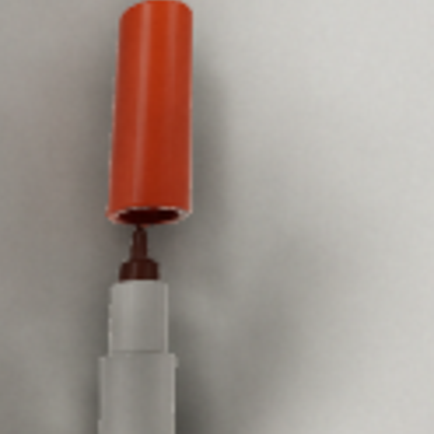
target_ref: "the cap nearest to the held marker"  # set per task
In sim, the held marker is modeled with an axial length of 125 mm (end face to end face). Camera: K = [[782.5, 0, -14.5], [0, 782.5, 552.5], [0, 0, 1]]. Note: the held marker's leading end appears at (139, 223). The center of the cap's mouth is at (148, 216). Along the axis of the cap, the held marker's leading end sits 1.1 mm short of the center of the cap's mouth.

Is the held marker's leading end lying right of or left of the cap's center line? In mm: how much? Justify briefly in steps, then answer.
Leading end at (139, 223), cap at (148, 216)
Gap along the axis ≈ 1.1 mm
Pushed straight in, it lands at (139, 217)
Its miss has a component of 8.3 px left
Scale that way ≈ 5.12 px/mm
Offset = 8.3 / 5.12 = 1.6 mm
Answer: 1.6 mm left
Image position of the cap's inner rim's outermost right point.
(179, 215)
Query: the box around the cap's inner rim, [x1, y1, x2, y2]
[117, 208, 179, 223]
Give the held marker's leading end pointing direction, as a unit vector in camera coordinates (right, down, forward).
[-0.01, -0.99, -0.12]
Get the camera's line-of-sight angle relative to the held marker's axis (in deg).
75
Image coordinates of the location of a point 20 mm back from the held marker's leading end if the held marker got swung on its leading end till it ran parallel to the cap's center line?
(136, 326)
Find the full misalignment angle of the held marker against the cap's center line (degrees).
3
